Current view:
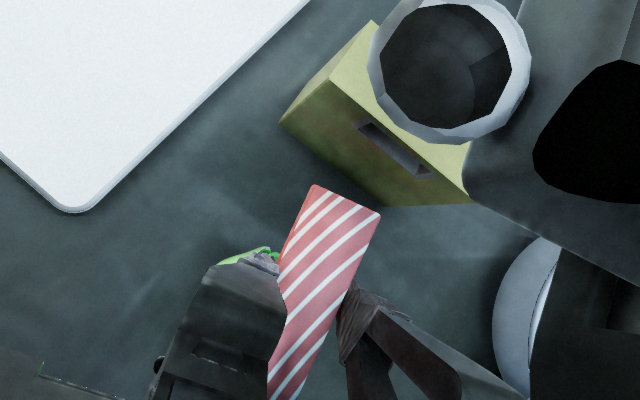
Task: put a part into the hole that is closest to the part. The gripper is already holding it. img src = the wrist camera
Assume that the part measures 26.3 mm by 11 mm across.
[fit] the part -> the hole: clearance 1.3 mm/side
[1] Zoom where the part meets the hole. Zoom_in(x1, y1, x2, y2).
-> zoom_in(140, 50, 490, 400)
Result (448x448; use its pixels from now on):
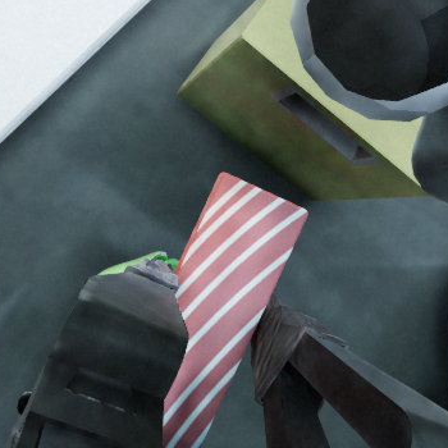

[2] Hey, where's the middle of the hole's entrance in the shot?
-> (324, 128)

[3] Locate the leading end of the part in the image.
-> (264, 190)

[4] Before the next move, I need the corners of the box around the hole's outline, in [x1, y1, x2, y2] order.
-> [278, 92, 373, 160]

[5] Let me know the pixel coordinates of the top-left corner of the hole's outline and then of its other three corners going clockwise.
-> (278, 101), (296, 92), (373, 156), (350, 160)

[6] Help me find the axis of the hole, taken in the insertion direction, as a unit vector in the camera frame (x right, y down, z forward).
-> [0.56, -0.80, 0.20]

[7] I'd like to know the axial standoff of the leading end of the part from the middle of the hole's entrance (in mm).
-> 25.2 mm

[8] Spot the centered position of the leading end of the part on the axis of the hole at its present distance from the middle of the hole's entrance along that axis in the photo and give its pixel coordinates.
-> (277, 198)

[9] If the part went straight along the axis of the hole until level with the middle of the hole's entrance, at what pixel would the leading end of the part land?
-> (312, 120)

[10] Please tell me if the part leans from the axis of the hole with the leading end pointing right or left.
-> Left

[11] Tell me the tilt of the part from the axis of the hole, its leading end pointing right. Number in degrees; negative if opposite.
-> -9

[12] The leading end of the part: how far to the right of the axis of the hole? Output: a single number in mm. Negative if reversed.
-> -4.2

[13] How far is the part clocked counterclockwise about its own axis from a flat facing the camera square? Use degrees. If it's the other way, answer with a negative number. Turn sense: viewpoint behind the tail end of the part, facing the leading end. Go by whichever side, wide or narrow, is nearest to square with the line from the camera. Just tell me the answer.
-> -10

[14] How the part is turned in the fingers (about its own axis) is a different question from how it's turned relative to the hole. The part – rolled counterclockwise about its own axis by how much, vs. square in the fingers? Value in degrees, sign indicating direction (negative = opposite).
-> 6

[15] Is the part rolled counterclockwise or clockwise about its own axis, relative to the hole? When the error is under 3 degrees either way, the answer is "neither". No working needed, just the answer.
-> Counterclockwise

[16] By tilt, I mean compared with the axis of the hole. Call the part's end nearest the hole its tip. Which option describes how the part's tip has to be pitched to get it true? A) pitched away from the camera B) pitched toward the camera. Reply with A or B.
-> A
